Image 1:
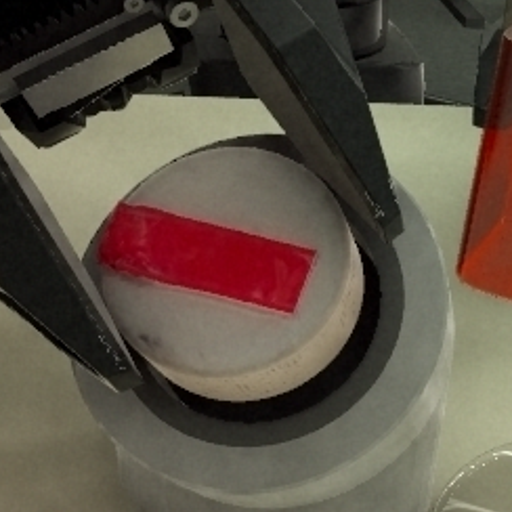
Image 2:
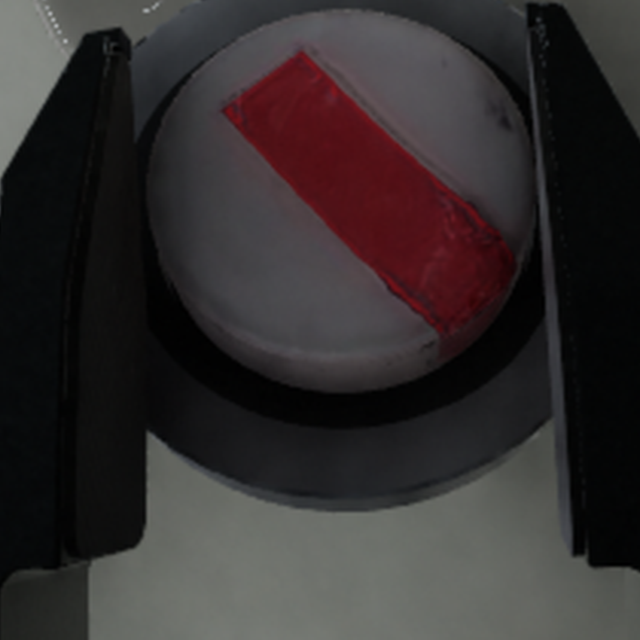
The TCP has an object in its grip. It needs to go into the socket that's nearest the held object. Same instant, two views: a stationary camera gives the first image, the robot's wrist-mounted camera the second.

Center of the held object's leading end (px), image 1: [247, 288]
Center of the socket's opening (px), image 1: [257, 301]
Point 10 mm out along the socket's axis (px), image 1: [241, 281]
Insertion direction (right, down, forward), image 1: [0.02, 0.31, 0.95]
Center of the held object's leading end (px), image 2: [345, 219]
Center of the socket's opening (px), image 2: [344, 211]
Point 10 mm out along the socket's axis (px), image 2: [343, 182]
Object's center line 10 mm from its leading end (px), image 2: [341, 189]
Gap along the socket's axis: 2.7 mm
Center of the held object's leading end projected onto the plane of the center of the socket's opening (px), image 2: [345, 227]
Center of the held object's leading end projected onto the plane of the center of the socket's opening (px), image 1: [251, 293]
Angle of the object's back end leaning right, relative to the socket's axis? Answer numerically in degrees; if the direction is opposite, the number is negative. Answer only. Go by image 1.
1
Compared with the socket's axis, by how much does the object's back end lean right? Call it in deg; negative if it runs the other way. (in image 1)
1
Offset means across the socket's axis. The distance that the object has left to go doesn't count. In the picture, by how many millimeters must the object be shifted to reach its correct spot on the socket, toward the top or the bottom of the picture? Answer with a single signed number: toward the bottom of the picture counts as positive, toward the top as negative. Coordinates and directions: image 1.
+1.5 mm
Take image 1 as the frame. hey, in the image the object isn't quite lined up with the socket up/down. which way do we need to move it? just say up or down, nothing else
down
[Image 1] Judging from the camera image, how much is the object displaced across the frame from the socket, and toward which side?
1.1 mm toward the left
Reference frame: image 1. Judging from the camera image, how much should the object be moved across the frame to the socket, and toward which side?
1.1 mm toward the right
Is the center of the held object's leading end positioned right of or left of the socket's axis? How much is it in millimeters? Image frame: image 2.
0.0 mm
